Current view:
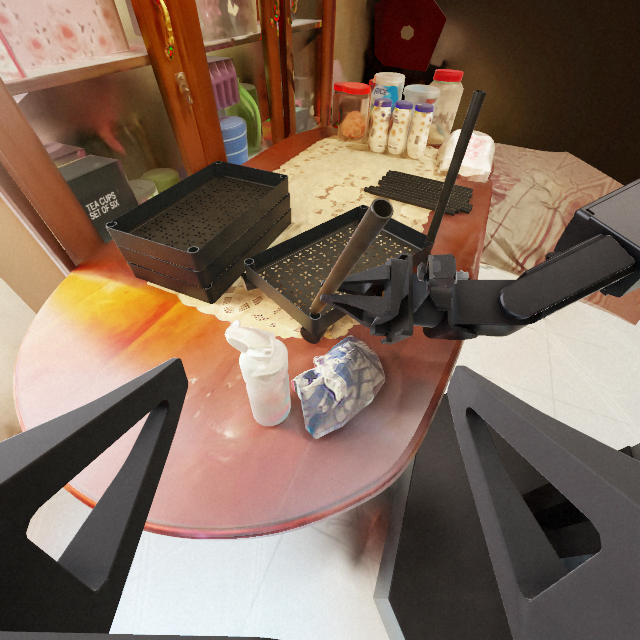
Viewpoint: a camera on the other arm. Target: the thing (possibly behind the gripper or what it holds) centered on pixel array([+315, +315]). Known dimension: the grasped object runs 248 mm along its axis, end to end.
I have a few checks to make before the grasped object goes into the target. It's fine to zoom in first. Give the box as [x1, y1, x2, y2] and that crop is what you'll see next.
[270, 270, 370, 370]
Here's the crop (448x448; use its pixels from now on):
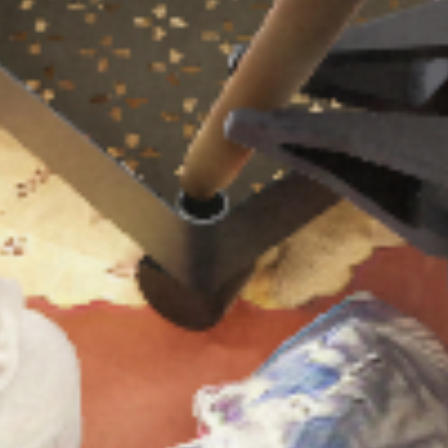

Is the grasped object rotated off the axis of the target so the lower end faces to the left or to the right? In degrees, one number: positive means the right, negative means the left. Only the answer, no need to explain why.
-11

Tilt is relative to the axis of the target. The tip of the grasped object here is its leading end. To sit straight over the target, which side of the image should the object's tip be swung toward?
Right

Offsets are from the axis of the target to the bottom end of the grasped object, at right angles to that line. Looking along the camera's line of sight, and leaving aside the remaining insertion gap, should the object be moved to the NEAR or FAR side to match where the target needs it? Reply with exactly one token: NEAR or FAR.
NEAR

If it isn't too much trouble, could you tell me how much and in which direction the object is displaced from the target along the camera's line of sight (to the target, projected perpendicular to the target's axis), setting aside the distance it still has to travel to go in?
7.0 mm away from the camera

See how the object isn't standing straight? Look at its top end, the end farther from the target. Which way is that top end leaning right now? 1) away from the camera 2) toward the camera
2

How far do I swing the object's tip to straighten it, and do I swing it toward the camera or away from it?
27°, toward the camera

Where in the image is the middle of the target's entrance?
(202, 203)

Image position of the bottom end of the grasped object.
(200, 180)

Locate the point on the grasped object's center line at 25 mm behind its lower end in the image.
(215, 157)

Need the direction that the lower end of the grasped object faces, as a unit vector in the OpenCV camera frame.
[-0.21, 0.25, 0.95]

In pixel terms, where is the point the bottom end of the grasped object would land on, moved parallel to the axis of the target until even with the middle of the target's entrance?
(200, 187)
